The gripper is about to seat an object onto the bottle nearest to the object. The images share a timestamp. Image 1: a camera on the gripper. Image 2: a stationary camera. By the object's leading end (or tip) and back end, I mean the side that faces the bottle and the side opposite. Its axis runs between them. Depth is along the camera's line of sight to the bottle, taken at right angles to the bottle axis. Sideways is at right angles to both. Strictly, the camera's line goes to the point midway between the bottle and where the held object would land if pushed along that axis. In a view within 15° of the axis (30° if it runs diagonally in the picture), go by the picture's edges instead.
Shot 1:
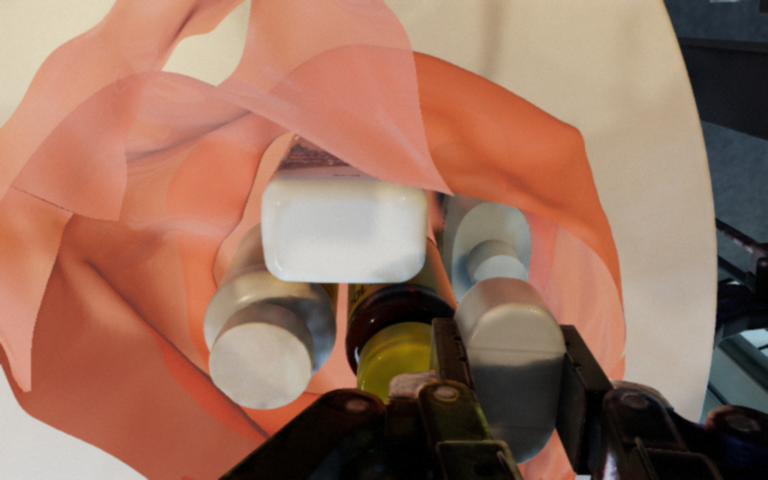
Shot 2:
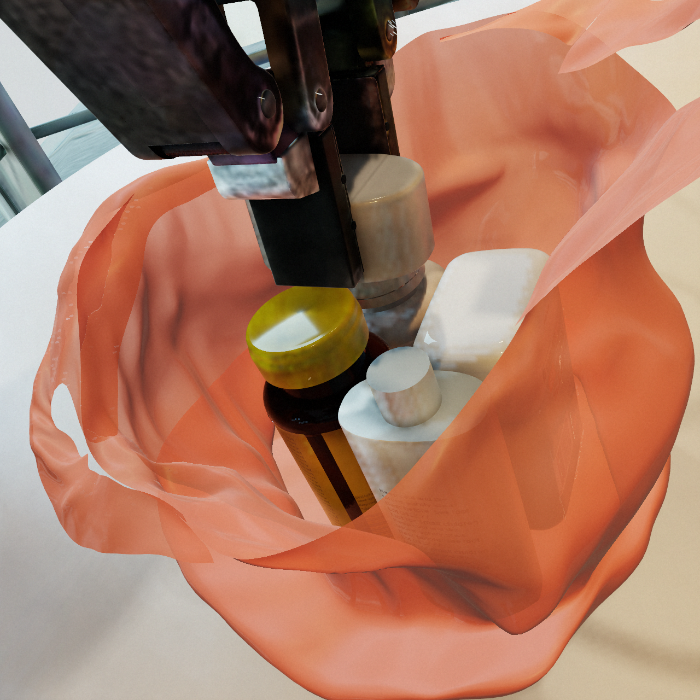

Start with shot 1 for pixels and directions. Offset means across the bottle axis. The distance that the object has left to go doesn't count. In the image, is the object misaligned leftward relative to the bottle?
Yes
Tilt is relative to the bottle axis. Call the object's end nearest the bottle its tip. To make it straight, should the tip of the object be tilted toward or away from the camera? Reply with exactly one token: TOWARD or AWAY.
TOWARD
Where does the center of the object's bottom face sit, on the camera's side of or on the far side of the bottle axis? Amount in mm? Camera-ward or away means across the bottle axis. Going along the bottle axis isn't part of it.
far side, 2 mm
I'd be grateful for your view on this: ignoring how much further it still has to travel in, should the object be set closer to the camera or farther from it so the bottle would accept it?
closer
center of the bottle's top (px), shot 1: [500, 280]
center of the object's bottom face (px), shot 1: [497, 352]
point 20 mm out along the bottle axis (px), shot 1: [514, 308]
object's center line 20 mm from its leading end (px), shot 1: [510, 388]
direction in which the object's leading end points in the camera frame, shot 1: [0.02, -0.26, 0.96]
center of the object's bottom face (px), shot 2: [346, 251]
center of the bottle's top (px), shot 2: [397, 368]
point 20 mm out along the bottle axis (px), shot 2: [376, 312]
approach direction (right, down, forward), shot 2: [0.32, 0.73, 0.60]
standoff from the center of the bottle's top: 34 mm
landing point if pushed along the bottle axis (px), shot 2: [385, 349]
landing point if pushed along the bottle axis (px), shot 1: [475, 297]
